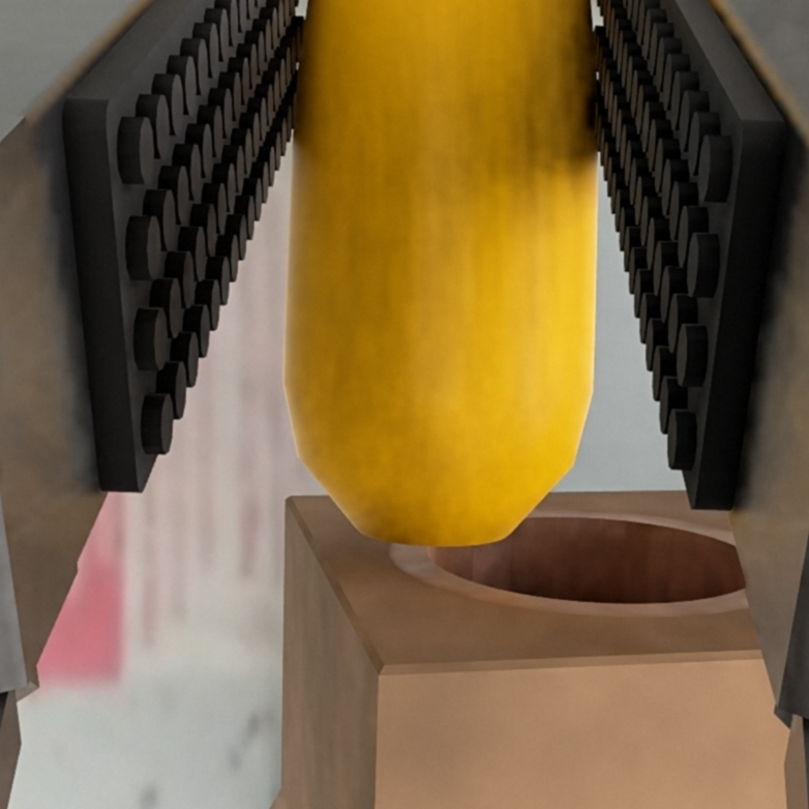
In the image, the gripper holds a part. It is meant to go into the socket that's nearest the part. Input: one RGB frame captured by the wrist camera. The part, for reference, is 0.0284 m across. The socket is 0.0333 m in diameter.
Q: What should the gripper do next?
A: Move the part 15.5 mm to the right and 9.9 mm away from the viewer. Then push it straight in.
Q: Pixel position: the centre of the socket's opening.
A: (593, 555)
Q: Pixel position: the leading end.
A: (434, 530)
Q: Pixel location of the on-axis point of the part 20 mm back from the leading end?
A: (438, 317)
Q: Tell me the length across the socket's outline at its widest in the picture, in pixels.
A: 335 px
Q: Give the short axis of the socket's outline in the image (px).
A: 84 px
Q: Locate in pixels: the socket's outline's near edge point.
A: (600, 603)
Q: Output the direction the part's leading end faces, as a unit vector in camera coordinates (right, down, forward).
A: [-0.02, 0.98, 0.17]
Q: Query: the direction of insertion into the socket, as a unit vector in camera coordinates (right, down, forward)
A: [-0.04, 0.98, 0.20]
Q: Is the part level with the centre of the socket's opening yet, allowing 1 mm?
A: no
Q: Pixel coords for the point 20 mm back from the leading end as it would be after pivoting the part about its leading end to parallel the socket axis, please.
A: (442, 317)
